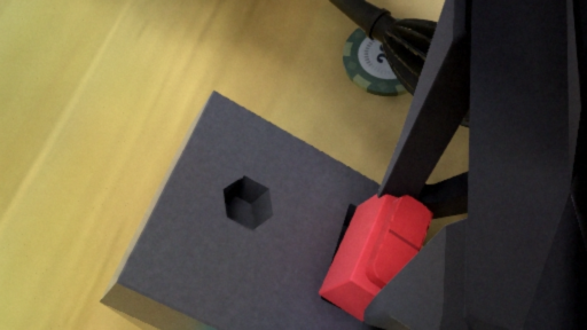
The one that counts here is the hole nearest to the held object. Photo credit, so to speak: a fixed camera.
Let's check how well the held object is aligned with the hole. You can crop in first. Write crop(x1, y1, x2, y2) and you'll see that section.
crop(270, 110, 490, 330)
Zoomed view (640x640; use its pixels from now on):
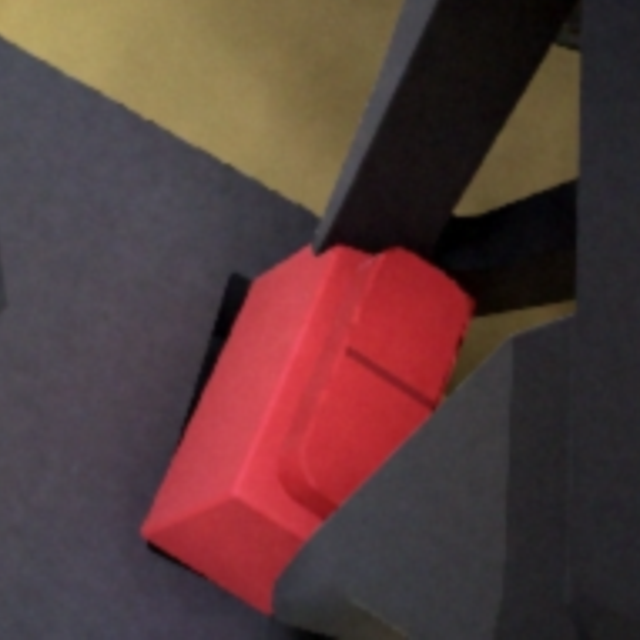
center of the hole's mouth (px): (257, 437)
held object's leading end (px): (262, 440)
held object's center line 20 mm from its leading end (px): (367, 389)
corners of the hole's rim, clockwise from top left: (231, 269), (357, 338), (286, 618), (145, 548)
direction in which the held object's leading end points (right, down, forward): [-0.38, 0.37, 0.85]
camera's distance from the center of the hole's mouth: 18.3 cm
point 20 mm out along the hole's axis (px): (368, 385)
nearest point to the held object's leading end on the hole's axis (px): (267, 432)
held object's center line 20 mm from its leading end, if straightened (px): (375, 388)

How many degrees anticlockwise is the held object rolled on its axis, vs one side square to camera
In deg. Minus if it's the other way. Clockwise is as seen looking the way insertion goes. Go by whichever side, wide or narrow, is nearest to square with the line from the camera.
36

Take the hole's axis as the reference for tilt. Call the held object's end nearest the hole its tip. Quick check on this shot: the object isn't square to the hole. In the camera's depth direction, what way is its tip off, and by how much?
Away from the camera, 3°

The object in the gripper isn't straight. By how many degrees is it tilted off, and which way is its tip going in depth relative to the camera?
3°, tip away from the camera

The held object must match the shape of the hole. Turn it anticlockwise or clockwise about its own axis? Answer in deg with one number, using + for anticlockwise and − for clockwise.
6

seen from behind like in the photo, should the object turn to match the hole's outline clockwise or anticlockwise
anticlockwise

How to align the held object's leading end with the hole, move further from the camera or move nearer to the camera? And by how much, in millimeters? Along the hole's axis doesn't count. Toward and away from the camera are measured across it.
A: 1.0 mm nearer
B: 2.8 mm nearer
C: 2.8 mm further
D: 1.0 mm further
D

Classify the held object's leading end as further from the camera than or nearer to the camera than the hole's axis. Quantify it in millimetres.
nearer, 1.0 mm
